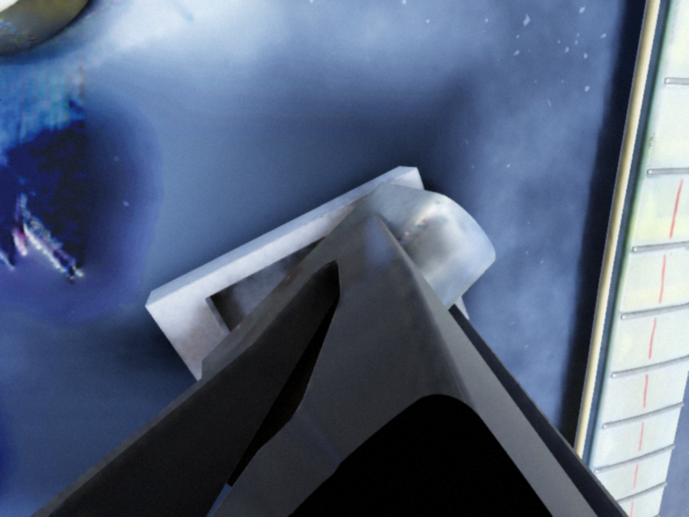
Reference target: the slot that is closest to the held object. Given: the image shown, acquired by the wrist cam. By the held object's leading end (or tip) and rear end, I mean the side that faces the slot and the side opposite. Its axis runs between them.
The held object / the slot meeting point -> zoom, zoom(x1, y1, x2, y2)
zoom(120, 90, 510, 480)
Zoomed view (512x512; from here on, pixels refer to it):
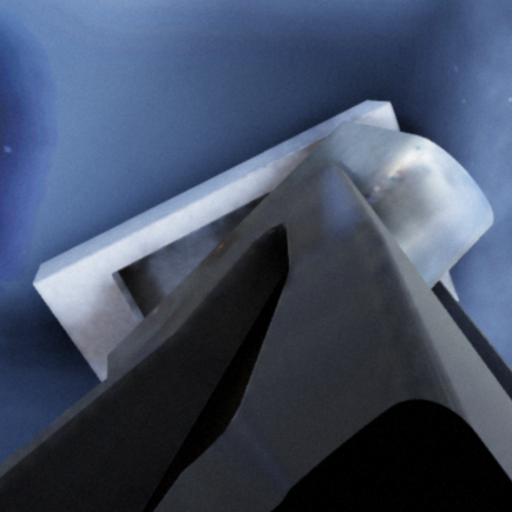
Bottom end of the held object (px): [259, 268]
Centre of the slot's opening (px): [251, 247]
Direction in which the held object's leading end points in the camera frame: [-0.31, -0.26, 0.92]
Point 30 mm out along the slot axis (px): [287, 291]
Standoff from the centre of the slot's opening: 26 mm
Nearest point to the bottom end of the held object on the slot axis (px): [281, 284]
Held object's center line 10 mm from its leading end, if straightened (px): [273, 287]

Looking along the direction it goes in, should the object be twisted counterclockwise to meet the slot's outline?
No.

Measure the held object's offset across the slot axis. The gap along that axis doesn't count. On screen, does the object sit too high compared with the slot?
Yes

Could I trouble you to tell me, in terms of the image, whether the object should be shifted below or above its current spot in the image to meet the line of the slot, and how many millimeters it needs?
Below, 4 mm
